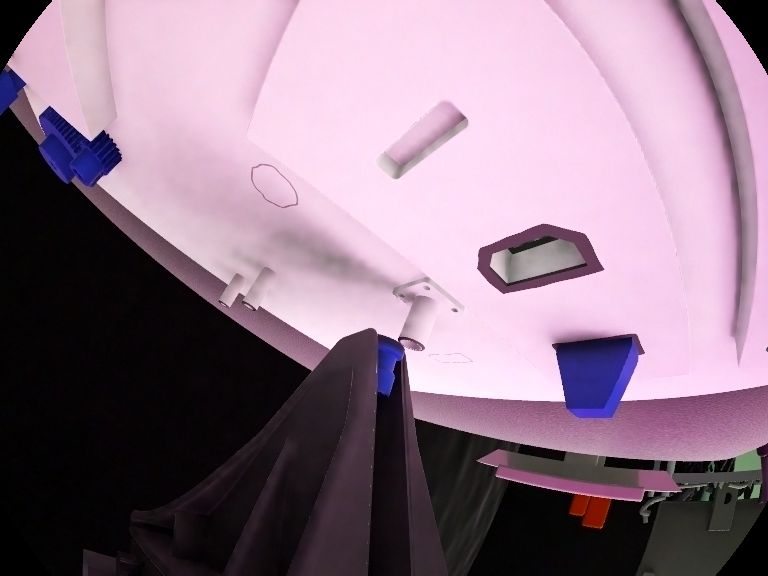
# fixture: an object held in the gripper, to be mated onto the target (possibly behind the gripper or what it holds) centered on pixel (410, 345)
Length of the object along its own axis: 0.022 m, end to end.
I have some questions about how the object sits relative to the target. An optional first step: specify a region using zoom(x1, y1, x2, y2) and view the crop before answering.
zoom(320, 270, 430, 380)
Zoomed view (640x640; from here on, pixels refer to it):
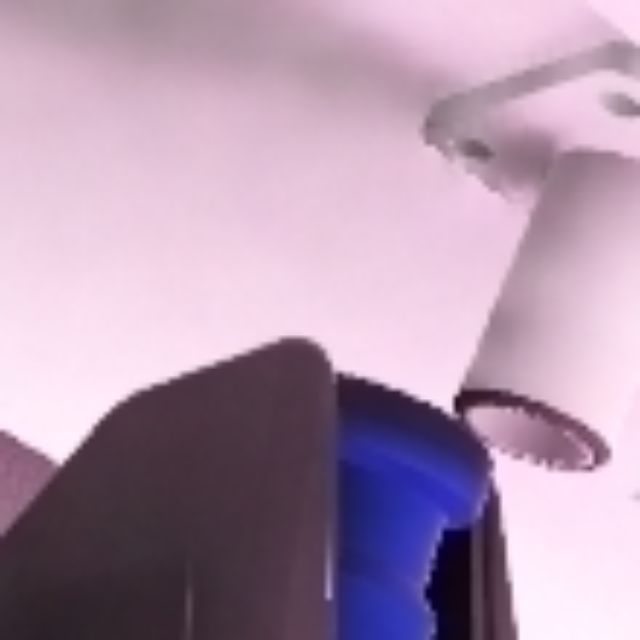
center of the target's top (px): (528, 438)
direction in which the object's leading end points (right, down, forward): [0.29, -0.84, 0.46]
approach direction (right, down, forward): [0.38, -0.81, 0.44]
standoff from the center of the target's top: 2.5 mm
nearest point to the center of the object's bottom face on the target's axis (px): (510, 482)
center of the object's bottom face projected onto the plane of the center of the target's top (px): (383, 377)
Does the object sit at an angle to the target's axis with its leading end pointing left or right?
left
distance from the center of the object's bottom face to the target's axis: 7.9 mm
